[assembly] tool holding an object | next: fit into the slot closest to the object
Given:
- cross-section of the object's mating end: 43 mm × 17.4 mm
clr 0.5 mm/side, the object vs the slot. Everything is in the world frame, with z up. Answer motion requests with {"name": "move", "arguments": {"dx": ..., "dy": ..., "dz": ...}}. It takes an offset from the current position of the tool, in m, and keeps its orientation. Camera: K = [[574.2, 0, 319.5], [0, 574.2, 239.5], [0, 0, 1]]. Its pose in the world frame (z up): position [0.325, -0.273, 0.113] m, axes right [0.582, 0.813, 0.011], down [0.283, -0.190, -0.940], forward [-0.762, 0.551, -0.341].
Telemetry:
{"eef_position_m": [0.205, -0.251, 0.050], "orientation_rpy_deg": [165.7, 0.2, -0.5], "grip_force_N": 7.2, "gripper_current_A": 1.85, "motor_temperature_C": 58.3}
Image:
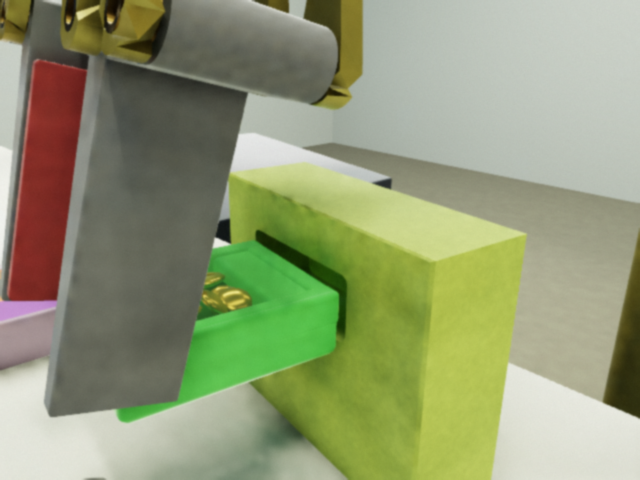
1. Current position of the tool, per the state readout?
[0.205, -0.251, 0.050]

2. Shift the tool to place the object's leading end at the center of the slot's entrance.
{"name": "move", "arguments": {"dx": 0.000, "dy": 0.001, "dz": 0.002}}

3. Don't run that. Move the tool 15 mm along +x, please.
{"name": "move", "arguments": {"dx": 0.015, "dy": 0.000, "dz": 0.000}}
